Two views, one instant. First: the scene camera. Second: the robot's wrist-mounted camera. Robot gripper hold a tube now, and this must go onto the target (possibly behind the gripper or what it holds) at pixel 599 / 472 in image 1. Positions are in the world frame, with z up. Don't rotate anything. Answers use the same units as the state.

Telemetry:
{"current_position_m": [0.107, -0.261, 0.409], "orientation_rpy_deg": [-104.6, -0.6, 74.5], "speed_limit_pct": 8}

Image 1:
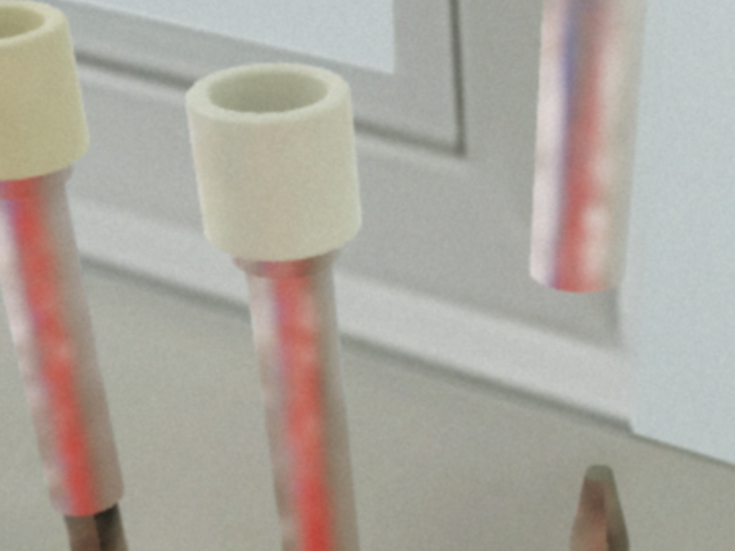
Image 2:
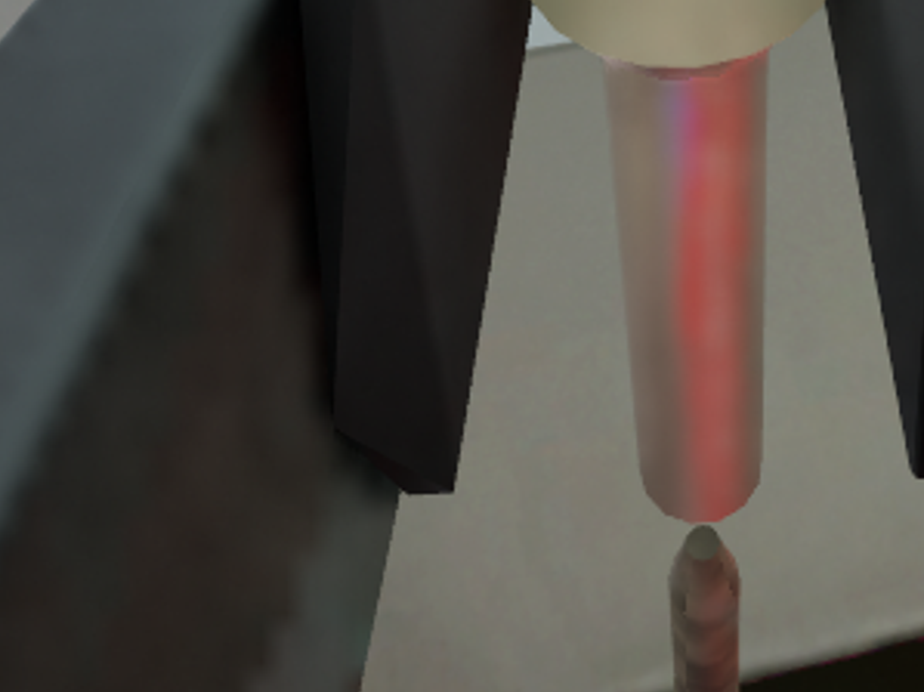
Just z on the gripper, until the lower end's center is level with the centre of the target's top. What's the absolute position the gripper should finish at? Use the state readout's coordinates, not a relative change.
[0.107, -0.261, 0.375]
